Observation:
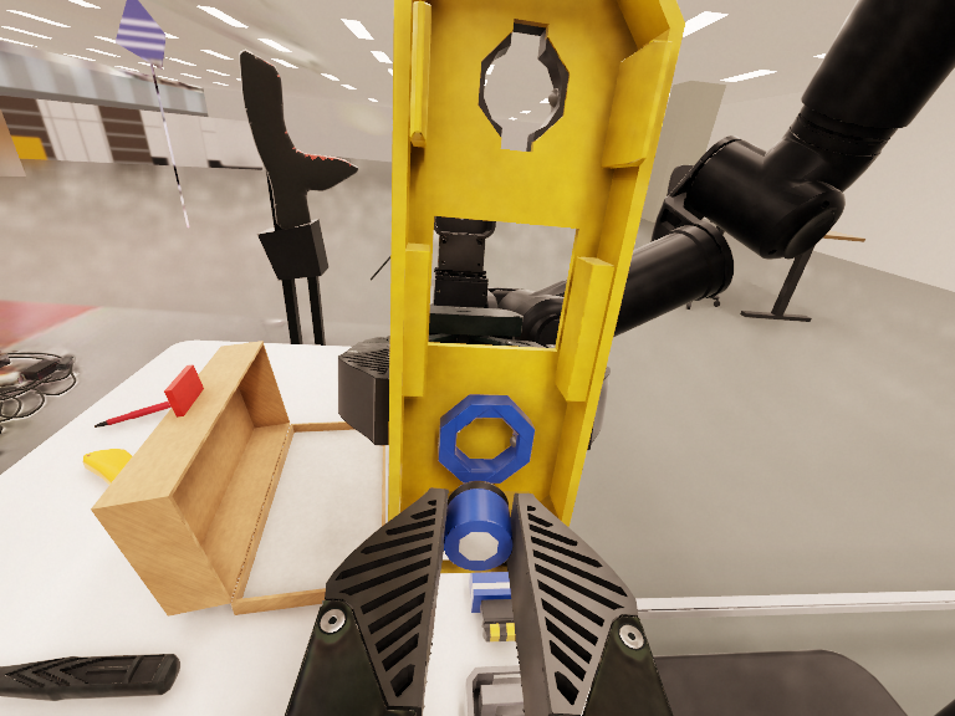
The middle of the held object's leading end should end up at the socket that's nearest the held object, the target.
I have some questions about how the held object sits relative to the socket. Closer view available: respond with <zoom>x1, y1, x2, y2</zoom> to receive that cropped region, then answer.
<zoom>390, 400, 570, 580</zoom>
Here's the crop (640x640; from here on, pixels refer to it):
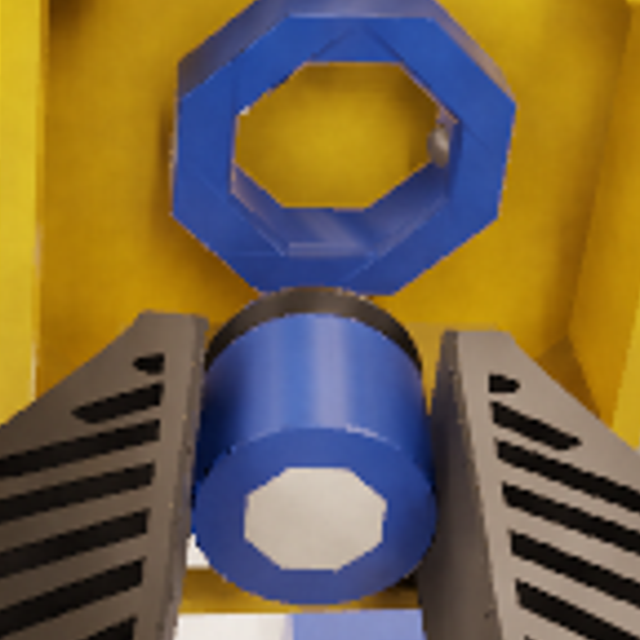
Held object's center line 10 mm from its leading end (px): (312, 437)
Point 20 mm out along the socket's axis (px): (371, 285)
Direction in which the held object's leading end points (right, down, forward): [-0.02, -0.39, 0.92]
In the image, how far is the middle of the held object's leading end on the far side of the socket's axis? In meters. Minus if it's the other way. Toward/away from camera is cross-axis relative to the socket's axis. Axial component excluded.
0.011
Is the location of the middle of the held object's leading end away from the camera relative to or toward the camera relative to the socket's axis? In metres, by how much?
Away, 0.011 m
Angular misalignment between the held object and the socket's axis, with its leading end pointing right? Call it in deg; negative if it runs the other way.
5.6
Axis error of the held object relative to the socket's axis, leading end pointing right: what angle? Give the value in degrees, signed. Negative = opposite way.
5.6
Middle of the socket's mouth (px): (342, 163)
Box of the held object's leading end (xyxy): [206, 277, 415, 439]
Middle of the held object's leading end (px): (311, 360)
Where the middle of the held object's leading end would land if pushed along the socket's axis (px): (295, 260)
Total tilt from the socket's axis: 5.6 degrees
